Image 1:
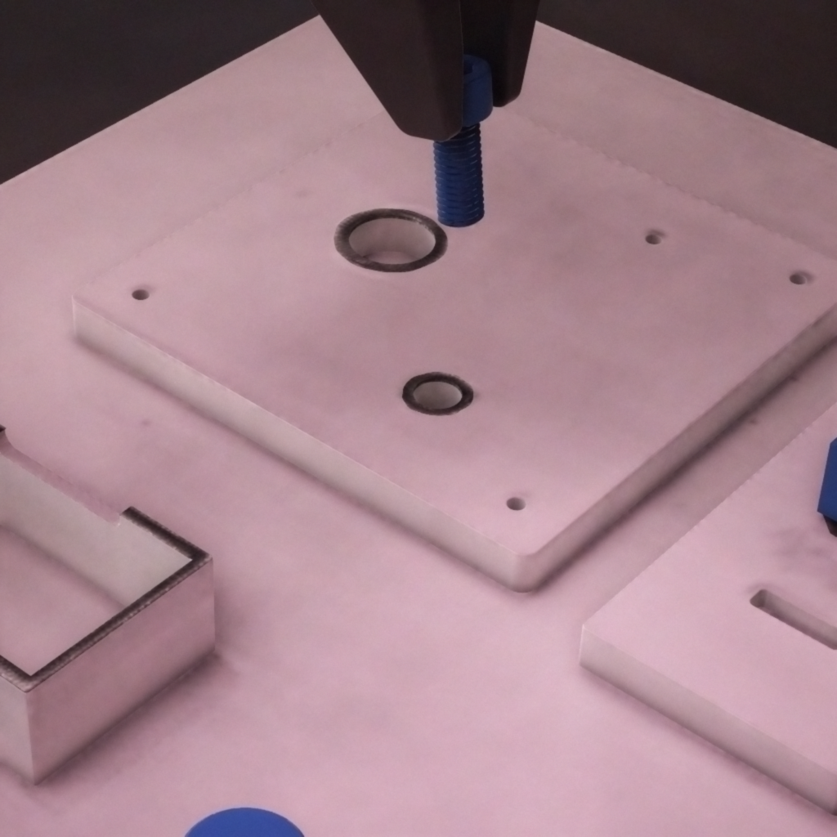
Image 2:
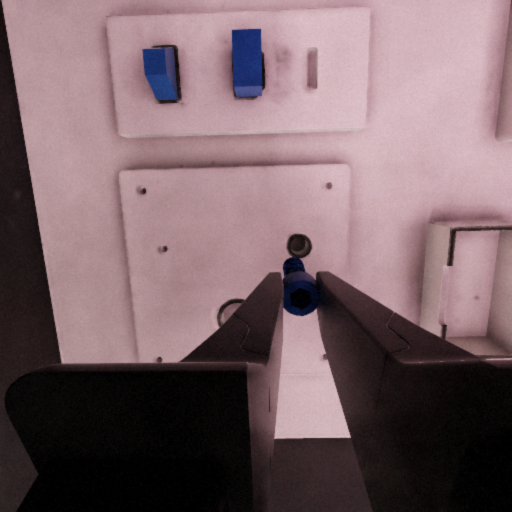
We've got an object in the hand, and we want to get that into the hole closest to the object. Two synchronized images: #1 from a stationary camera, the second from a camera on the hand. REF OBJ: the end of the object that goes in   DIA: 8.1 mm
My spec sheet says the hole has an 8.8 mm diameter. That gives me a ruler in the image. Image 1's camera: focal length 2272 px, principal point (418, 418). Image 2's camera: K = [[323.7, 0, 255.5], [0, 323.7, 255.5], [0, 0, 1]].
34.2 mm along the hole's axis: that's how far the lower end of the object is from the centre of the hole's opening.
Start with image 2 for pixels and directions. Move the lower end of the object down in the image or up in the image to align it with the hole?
Up
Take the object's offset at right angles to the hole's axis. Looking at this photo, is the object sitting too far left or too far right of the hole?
It's sitting too far left.
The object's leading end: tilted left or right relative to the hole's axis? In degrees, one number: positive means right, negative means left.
0
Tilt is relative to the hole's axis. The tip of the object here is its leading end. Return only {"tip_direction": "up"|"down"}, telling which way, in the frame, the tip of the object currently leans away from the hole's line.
{"tip_direction": "up"}
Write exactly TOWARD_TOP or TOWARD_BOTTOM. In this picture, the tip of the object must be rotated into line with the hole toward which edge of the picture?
TOWARD_BOTTOM
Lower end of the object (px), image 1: (461, 217)
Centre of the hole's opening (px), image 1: (437, 393)
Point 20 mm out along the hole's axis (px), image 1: (442, 303)
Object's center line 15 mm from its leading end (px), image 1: (456, 139)
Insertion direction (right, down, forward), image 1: [-0.04, 0.78, 0.63]
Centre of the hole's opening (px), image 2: (298, 246)
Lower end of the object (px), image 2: (293, 266)
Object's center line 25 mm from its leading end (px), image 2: (299, 294)
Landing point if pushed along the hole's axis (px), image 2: (286, 249)
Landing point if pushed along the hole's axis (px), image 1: (451, 373)
